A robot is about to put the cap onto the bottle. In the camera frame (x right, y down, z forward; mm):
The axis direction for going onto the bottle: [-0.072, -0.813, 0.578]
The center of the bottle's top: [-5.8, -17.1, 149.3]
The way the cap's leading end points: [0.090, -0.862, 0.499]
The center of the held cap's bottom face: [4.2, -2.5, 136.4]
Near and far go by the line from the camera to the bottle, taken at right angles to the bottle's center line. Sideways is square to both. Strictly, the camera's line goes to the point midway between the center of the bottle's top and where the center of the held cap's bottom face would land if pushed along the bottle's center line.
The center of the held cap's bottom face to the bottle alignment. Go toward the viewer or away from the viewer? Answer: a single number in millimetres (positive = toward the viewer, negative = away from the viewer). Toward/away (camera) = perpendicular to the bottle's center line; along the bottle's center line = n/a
-1.6
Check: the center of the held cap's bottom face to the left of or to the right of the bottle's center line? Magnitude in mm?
8.6 mm right
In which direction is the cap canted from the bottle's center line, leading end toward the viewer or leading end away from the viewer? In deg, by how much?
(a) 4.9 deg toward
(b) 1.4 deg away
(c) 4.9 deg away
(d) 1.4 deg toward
a
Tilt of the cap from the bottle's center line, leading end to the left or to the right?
right
